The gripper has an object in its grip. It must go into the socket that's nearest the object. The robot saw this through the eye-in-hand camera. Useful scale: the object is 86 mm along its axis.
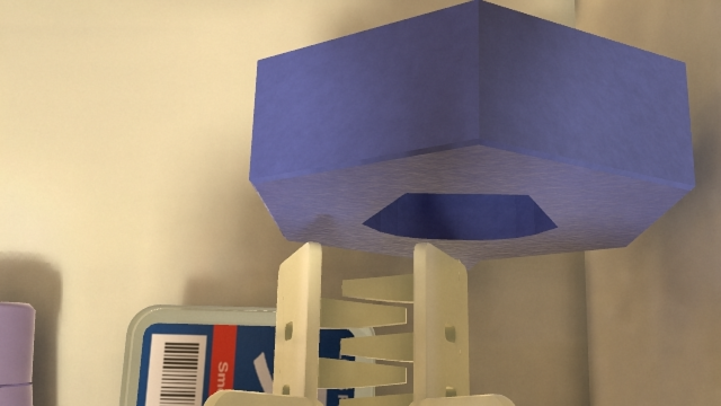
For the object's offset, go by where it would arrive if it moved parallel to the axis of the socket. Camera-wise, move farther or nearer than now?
Farther
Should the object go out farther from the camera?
Yes
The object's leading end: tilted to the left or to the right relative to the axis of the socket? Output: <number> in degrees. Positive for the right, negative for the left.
-1
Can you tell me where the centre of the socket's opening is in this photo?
[460, 219]
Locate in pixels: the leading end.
[371, 258]
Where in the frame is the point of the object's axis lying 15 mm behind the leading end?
[370, 346]
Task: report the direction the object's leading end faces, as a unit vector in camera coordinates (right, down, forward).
[0.02, -0.96, 0.28]
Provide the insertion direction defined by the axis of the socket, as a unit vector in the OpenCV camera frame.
[0.03, -0.96, 0.27]
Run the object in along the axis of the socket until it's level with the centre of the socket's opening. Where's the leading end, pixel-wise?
[372, 215]
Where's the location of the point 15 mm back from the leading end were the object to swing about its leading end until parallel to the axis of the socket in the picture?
[368, 346]
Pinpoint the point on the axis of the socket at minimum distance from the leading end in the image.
[460, 261]
